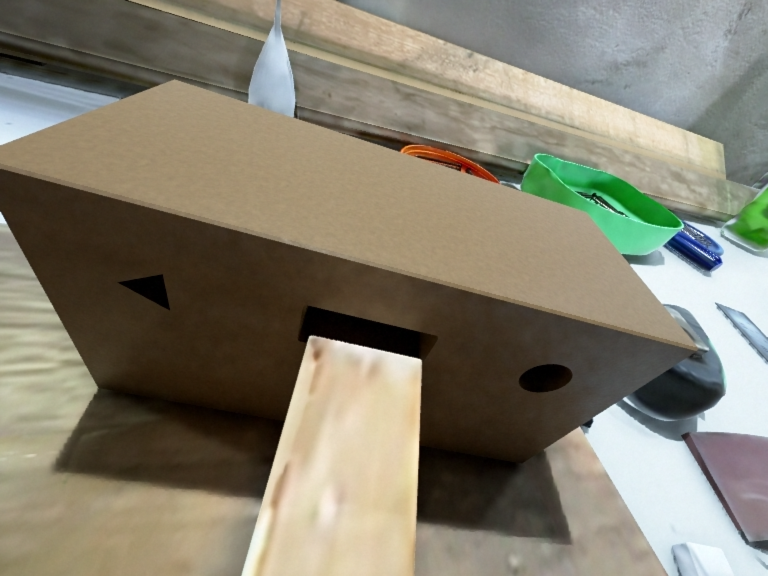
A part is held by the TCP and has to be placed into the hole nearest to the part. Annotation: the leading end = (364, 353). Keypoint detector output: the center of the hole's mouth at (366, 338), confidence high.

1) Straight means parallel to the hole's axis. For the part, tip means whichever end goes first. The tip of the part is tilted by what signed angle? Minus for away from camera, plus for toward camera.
+10°
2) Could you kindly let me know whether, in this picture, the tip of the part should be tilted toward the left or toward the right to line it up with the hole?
The tip should be tilted toward the left.
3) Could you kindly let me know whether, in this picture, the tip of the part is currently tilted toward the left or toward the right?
The tip is tilted toward the right.
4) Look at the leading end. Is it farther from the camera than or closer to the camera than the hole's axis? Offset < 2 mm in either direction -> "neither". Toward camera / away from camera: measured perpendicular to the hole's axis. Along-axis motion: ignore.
neither
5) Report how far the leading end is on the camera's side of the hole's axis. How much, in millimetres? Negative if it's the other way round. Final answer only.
0.5
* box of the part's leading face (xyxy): [307, 333, 423, 370]
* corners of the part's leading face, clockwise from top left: (309, 333), (423, 358), (412, 370), (307, 347)
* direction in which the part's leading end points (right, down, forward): [0.10, -0.78, 0.62]
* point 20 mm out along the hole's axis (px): (354, 446)
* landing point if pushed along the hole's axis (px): (366, 337)
